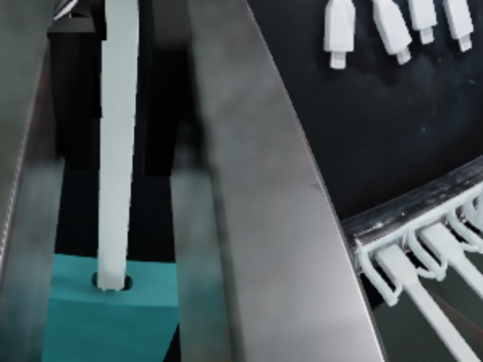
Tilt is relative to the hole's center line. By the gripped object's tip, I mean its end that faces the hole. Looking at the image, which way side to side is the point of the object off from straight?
Right
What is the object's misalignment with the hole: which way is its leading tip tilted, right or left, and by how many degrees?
Right, 7 degrees
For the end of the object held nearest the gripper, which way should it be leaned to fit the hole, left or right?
right
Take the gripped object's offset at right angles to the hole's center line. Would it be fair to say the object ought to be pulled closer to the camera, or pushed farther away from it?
pushed
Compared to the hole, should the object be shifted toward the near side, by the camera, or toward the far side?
Toward the far side, 3.9 mm.
